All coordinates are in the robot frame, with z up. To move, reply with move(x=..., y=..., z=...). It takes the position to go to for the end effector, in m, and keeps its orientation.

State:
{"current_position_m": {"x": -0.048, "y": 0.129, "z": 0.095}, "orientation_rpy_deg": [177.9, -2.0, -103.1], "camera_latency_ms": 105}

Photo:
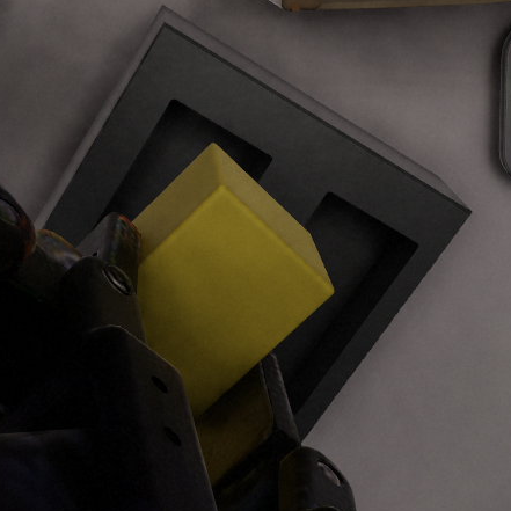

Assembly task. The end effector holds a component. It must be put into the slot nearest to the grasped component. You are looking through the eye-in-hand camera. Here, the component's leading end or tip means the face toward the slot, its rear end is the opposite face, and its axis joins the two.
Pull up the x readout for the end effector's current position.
-0.048

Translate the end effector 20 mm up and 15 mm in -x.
move(x=-0.063, y=0.129, z=0.115)
